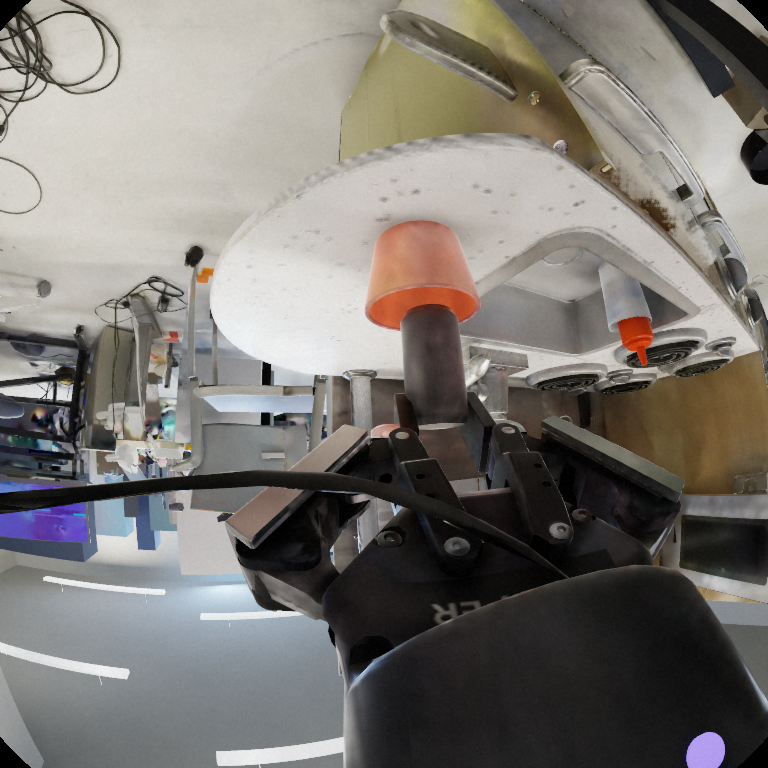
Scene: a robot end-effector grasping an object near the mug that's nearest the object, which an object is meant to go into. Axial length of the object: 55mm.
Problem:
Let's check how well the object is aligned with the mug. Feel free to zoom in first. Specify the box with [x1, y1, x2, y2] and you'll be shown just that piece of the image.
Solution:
[320, 210, 580, 470]
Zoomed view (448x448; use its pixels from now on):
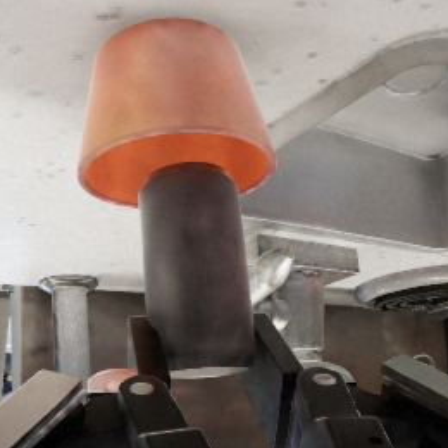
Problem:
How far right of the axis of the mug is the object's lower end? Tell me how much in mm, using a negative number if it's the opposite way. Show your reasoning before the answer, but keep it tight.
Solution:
Leading end at [186, 179], mug at [177, 175]
Gap along the axis ≈ 1.4 mm
Pushed straight in, it lands at [186, 175]
Its miss has a component of 8.7 px right
Scale that way ≈ 3.51 px/mm
Offset = 8.7 / 3.51 = 2.5 mm
Final answer: +2.5
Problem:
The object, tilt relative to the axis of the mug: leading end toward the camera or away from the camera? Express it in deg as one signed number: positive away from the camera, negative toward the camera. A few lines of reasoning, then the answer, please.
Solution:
If it were straight, the object would be seen about 67° from end-on
It's seen about 66° from end-on
Its back end leans 67 - 66 = 1° toward the camera, so its leading end points away from the camera
Final answer: +1
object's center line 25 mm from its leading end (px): [195, 263]
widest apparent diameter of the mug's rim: 184 px
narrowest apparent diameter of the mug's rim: 73 px
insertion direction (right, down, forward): [-0.04, -0.98, 0.21]
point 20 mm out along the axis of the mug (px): [183, 242]
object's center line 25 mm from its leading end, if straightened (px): [193, 264]
